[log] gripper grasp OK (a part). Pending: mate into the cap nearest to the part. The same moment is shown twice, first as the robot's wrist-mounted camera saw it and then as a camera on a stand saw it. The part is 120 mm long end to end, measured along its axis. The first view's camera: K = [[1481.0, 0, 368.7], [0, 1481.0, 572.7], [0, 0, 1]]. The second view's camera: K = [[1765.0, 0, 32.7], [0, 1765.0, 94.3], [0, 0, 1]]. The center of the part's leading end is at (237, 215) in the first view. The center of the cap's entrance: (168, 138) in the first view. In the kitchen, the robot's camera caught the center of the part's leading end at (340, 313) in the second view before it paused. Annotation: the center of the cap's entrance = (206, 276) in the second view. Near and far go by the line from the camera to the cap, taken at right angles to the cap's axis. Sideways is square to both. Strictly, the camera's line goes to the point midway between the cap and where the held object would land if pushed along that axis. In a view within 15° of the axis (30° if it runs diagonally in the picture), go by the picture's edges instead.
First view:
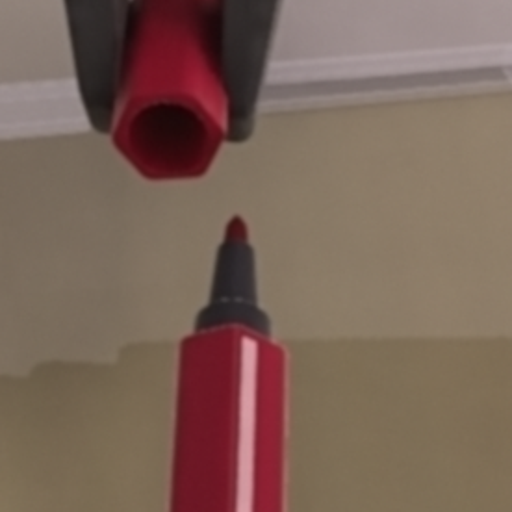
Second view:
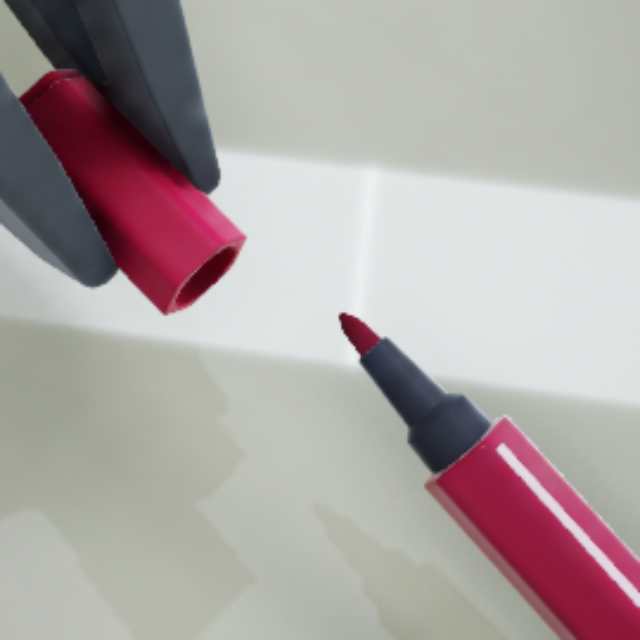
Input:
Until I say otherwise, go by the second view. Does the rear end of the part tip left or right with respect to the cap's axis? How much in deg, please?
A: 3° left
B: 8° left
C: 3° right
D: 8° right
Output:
A
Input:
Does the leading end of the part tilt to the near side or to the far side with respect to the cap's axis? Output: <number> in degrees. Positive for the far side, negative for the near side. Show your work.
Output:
If it were straight, the part would be seen about 80° from end-on
It's seen about 91° from end-on
Its rear end leans 91 - 80 = 11° to the far side, so its leading end points to the near side
=> -11
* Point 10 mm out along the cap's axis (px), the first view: (163, 197)
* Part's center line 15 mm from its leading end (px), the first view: (232, 337)
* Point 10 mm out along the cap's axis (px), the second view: (276, 347)
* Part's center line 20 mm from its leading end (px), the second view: (481, 469)
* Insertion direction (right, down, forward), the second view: [-0.65, -0.66, 0.37]
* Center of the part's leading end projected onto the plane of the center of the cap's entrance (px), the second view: (258, 232)
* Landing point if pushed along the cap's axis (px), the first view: (238, 146)
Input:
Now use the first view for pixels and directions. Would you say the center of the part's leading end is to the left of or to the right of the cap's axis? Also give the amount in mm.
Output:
7.2 mm right
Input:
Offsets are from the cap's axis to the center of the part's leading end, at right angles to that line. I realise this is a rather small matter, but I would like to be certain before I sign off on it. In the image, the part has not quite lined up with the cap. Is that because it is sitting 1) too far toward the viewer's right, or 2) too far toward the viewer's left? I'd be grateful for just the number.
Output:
1
